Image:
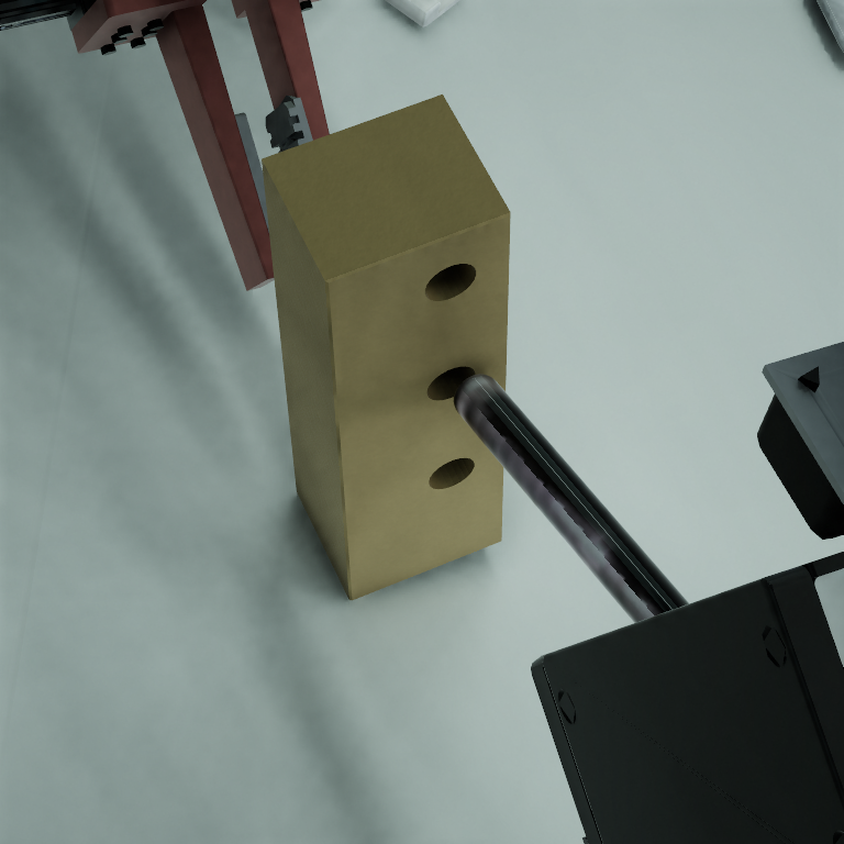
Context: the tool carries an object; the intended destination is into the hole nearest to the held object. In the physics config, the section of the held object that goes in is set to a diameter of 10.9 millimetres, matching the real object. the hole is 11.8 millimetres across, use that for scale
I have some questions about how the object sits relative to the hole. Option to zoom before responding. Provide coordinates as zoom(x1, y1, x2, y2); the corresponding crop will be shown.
zoom(410, 290, 630, 510)
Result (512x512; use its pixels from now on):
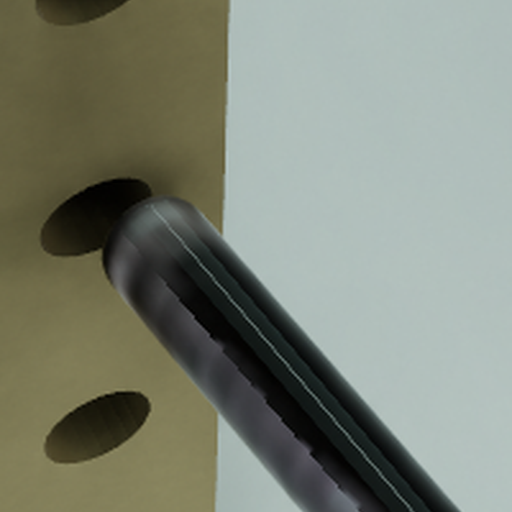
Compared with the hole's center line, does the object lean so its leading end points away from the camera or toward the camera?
away
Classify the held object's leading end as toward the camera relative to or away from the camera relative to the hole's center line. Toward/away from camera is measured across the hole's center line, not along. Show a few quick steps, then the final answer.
Leading end at (145, 236), hole at (96, 217)
Gap along the axis ≈ 3.7 mm
Pushed straight in, it lands at (129, 206)
Its miss has a component of 5.8 px away from the camera
Scale that way ≈ 5.14 px/mm
Offset = 5.8 / 5.14 = 1.1 mm
Answer: away
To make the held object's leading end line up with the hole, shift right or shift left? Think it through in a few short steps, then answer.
Leading end at (145, 236), hole at (96, 217)
Gap along the axis ≈ 3.7 mm
Pushed straight in, it lands at (129, 206)
Its miss has a component of 34.7 px right
Scale that way ≈ 10.45 px/mm
Offset = 34.7 / 10.45 = 3.3 mm
Answer: left
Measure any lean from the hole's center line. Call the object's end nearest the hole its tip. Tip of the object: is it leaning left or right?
Left.
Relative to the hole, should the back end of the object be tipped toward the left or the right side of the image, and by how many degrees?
Toward the left side, 8 degrees
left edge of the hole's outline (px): (41, 247)
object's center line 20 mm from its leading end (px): (242, 349)
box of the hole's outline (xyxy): [39, 177, 152, 257]
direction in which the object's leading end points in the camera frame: [-0.44, -0.54, 0.72]
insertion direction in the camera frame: [-0.41, -0.77, 0.49]
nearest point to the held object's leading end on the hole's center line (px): (112, 247)
